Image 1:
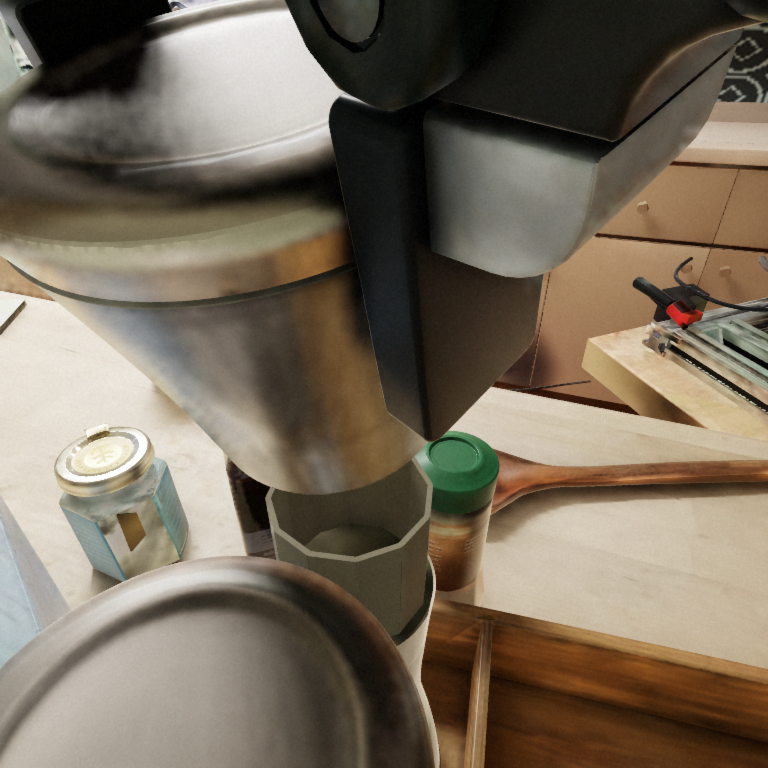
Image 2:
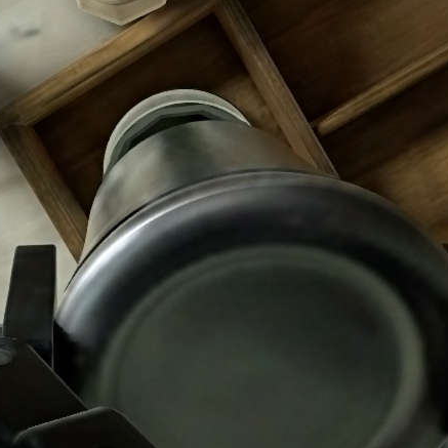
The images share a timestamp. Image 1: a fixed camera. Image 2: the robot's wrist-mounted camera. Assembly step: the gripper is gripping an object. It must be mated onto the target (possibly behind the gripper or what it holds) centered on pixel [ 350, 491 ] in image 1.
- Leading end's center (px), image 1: [330, 390]
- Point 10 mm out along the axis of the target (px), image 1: [348, 462]
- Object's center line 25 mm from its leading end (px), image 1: [302, 298]
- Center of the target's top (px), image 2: [188, 193]
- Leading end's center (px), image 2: [204, 232]
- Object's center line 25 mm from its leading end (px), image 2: [222, 284]
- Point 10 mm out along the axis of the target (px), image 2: [189, 195]
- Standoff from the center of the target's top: 36.1 mm
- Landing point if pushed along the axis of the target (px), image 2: [199, 218]
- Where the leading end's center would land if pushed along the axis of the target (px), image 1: [339, 510]
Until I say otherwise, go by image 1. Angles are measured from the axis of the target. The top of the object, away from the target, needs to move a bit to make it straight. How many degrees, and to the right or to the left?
8° to the right
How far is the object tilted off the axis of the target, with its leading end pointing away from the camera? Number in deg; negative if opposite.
16
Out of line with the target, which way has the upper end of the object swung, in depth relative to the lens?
Toward the lens
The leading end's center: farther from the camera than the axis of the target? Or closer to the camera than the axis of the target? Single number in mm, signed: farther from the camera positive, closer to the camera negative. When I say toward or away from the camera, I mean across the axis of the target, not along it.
-6.0
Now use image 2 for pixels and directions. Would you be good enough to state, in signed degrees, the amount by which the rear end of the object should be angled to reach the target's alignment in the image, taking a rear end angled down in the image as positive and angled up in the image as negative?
-16°
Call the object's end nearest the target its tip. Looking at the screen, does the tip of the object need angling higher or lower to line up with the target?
Lower
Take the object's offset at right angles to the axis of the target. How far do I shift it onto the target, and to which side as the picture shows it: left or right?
2.7 mm to the left
